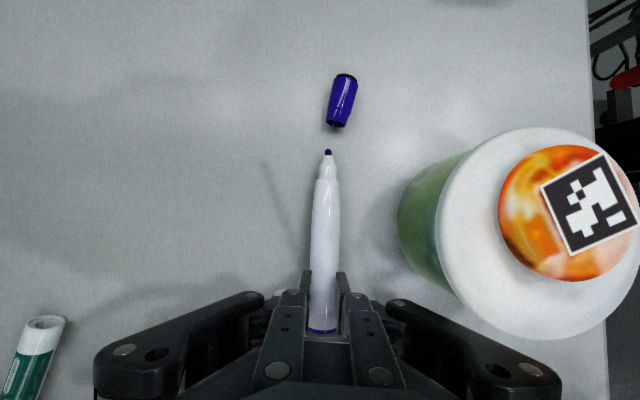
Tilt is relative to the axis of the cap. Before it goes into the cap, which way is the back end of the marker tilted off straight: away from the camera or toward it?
The back end is tilted 5.2° toward the camera.
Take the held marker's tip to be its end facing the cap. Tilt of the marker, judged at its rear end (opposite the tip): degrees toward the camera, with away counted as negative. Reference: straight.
5.2°
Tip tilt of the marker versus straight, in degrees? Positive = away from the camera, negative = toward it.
+5.2°
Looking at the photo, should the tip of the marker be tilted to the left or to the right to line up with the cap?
To the right.
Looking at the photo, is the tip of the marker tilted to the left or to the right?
To the left.
